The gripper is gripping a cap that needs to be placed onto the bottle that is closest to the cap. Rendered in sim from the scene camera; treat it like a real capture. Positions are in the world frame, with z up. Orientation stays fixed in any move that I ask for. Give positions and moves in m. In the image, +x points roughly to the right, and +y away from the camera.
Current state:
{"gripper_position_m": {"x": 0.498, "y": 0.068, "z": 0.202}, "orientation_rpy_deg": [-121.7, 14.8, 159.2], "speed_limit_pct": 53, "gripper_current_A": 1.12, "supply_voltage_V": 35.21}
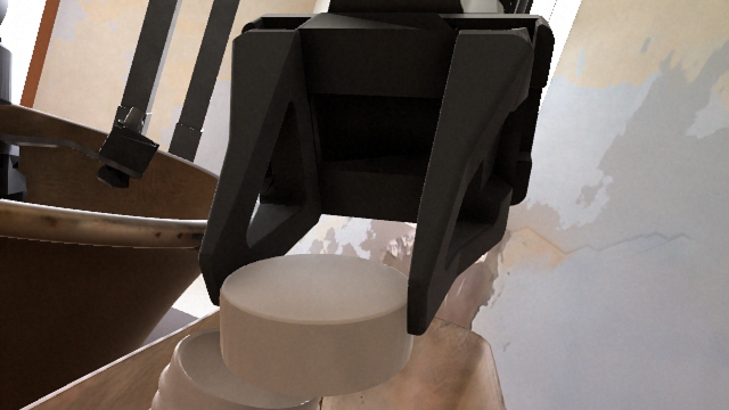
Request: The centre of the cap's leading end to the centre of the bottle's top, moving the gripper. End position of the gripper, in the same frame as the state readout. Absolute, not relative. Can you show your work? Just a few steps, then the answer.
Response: Now at {"x": 0.498, "y": 0.068, "z": 0.202}
Move by {"x": -0.012, "y": 0.005, "z": -0.011}
x: 0.498 - 0.012 = 0.486
y: 0.068 + 0.005 = 0.073
z: 0.202 - 0.011 = 0.191
Answer: {"x": 0.486, "y": 0.073, "z": 0.191}
